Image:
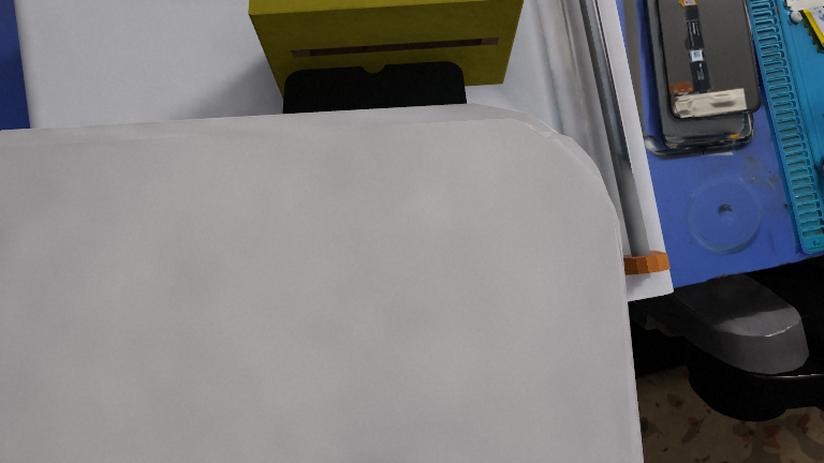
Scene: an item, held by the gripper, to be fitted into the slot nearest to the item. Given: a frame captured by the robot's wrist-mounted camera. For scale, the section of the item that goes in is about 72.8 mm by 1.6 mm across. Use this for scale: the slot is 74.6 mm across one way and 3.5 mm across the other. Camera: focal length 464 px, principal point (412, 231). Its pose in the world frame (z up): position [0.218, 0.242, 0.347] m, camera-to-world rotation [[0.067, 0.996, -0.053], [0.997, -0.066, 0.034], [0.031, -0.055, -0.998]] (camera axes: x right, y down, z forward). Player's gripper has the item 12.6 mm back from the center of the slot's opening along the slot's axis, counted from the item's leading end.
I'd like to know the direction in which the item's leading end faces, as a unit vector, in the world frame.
[-0.93, 0.01, -0.36]
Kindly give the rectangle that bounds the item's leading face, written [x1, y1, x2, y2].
[292, 60, 454, 73]
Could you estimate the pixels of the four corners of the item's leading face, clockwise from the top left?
(292, 70), (454, 60), (453, 63), (293, 73)
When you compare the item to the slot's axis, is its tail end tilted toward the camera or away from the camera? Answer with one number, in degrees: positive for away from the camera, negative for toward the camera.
-1
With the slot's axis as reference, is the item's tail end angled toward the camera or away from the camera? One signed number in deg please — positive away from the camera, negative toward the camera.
-1
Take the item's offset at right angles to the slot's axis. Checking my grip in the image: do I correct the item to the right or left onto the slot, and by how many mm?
Right, 10 mm
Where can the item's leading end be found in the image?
(373, 66)
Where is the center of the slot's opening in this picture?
(395, 47)
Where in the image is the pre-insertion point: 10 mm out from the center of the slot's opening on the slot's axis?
(397, 65)
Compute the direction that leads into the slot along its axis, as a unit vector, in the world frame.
[-0.94, 0.00, -0.34]
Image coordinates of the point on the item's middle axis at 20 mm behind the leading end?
(374, 105)
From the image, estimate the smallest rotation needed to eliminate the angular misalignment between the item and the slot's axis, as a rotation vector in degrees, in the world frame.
[0, 1, 1]
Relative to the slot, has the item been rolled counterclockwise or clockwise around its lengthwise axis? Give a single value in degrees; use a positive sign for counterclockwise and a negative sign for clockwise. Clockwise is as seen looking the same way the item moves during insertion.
1
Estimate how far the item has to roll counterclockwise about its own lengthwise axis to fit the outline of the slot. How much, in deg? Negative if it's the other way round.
-1
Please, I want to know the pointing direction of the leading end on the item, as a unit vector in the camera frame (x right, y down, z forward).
[-0.06, -0.91, 0.41]
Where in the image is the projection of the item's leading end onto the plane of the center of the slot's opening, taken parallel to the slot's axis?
(372, 43)
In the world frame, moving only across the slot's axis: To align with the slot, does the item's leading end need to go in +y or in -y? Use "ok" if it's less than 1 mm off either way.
+y
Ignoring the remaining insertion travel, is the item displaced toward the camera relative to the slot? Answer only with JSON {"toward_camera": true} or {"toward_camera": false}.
{"toward_camera": true}
